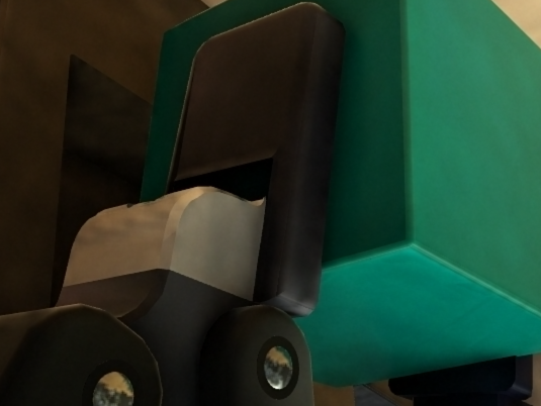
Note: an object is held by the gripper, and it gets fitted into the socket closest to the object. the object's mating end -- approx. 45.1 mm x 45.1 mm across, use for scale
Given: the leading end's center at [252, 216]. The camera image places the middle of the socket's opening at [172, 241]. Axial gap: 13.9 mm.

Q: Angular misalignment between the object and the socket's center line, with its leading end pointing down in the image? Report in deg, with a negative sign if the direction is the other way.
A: -3

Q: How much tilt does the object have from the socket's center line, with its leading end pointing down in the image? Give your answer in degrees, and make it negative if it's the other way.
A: -3

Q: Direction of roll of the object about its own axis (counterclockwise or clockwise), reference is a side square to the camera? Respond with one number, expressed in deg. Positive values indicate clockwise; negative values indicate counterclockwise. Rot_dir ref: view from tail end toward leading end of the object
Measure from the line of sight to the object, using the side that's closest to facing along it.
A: 31

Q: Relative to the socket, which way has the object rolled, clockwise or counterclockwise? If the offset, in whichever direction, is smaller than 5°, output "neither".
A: neither

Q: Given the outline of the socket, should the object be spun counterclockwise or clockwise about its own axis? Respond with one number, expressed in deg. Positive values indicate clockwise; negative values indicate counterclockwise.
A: -1

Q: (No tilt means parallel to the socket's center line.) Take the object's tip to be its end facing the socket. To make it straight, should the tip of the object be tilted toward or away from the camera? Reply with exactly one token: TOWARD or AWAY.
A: TOWARD

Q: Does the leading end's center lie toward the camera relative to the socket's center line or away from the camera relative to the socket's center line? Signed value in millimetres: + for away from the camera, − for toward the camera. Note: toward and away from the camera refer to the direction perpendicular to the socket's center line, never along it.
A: 2.4

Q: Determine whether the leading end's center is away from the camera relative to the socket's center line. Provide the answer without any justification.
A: Yes

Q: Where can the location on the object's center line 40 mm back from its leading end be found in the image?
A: [476, 143]

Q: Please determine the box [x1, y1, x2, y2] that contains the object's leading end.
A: [120, 30, 342, 391]

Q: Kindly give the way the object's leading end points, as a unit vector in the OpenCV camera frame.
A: [-0.80, 0.30, 0.52]

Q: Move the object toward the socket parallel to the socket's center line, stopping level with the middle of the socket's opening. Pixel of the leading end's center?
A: [183, 244]

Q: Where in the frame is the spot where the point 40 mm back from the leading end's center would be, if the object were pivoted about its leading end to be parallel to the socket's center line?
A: [486, 122]
